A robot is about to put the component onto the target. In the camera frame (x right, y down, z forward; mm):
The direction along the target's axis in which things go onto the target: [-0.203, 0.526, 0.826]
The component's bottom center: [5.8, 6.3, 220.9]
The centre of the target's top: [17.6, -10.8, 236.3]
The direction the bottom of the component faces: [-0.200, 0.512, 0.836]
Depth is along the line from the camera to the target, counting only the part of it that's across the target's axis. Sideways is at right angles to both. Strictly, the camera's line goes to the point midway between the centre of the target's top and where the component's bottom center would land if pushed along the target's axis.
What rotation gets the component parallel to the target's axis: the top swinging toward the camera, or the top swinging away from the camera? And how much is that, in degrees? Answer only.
away, 1 degree

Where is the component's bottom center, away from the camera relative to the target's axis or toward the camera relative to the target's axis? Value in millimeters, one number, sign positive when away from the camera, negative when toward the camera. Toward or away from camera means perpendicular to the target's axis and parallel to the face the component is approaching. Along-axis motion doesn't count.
-25.6

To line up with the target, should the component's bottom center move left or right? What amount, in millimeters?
right, 2.9 mm
